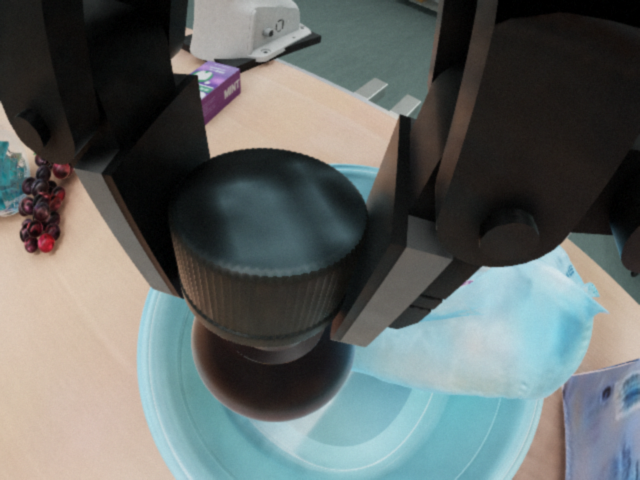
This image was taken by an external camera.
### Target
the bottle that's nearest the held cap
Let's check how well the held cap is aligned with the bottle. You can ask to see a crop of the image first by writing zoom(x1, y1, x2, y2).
zoom(150, 160, 450, 460)
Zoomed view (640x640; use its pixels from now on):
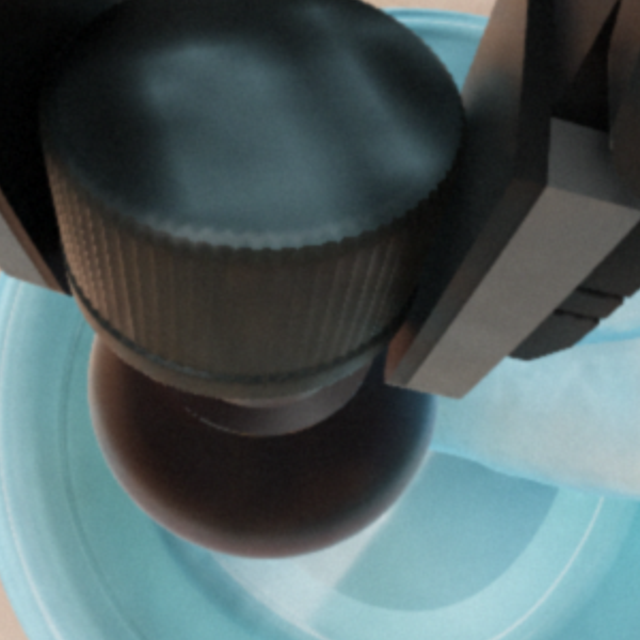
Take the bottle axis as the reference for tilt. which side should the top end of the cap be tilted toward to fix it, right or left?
left
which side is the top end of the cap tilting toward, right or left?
right
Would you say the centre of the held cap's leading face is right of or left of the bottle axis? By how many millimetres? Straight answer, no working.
1.7 mm left
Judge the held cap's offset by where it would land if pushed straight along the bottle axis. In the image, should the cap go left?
No
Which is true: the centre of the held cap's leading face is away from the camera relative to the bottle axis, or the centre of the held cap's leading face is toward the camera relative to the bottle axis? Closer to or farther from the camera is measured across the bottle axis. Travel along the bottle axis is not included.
Toward
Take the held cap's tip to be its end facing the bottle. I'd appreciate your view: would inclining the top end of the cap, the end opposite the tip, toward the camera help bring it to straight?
Yes
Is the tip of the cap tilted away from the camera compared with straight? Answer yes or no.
no
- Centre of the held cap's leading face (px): (244, 237)
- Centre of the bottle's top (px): (261, 318)
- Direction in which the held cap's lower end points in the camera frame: [-0.17, 0.70, 0.70]
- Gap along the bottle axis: 36.1 mm
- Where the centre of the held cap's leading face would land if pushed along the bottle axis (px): (250, 353)
